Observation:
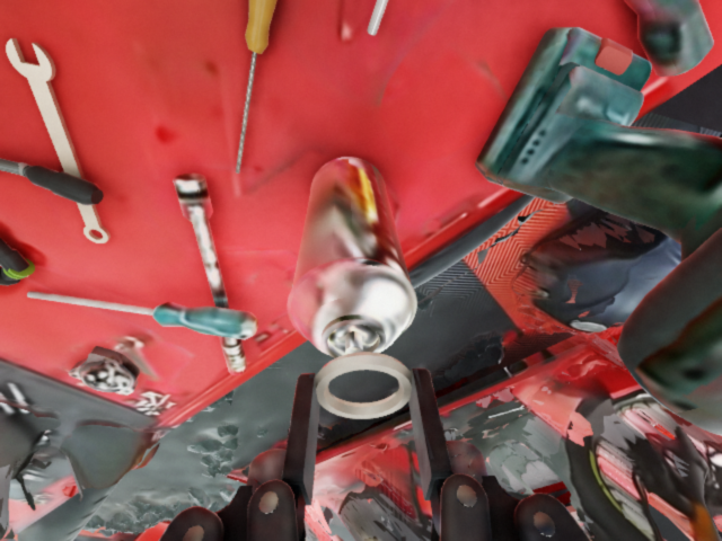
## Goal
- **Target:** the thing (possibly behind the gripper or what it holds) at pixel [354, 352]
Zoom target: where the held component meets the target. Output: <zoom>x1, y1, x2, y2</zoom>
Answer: <zoom>310, 320, 450, 460</zoom>
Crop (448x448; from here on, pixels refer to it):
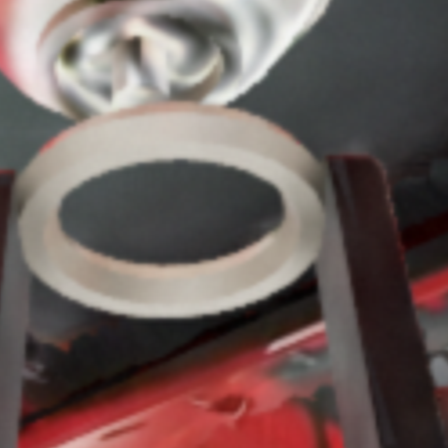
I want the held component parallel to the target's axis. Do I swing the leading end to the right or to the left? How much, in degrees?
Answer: 1° left
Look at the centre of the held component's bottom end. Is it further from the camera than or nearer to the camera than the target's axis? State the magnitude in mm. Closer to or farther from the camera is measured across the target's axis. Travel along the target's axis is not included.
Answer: 0.8 mm further
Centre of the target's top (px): [140, 102]
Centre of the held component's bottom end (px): [171, 198]
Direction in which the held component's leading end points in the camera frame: [-0.03, -0.60, 0.80]
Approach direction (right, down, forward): [-0.05, -0.62, 0.79]
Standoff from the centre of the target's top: 14.6 mm
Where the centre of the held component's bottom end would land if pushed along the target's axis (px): [165, 104]
